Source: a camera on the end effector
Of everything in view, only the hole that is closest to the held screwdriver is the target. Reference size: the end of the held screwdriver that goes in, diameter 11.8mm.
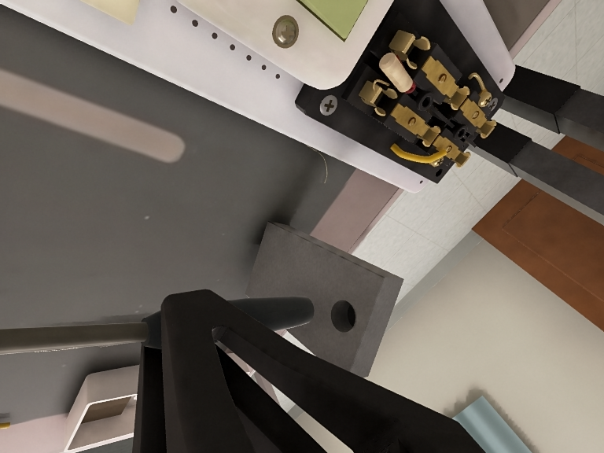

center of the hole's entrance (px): (342, 316)
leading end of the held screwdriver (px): (307, 309)
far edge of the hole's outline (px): (330, 316)
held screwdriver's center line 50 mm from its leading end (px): (195, 322)
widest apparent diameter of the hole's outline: 32 px
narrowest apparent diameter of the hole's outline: 25 px
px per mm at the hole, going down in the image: 2.3
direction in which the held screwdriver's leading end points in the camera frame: [0.66, 0.12, 0.74]
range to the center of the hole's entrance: 14.6 cm
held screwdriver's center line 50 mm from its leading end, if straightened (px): (190, 313)
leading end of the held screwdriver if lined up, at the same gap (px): (310, 317)

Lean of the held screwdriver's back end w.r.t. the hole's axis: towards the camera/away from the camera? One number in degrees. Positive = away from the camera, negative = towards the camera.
-3.3

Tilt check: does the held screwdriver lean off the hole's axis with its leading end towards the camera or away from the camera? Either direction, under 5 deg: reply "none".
none

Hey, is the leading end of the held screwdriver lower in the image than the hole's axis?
no

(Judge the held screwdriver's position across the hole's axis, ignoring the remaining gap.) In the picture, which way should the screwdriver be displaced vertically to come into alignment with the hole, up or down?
Down

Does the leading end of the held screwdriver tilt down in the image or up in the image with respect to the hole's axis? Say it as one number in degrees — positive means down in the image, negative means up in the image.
-3.2

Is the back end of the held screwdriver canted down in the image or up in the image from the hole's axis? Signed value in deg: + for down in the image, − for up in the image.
3.2

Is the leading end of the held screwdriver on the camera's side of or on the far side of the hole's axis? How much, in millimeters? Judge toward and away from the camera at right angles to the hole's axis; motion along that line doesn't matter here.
far side, 1.9 mm

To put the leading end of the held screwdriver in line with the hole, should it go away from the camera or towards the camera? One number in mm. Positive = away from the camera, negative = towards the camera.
-1.9
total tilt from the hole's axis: 4.6 deg
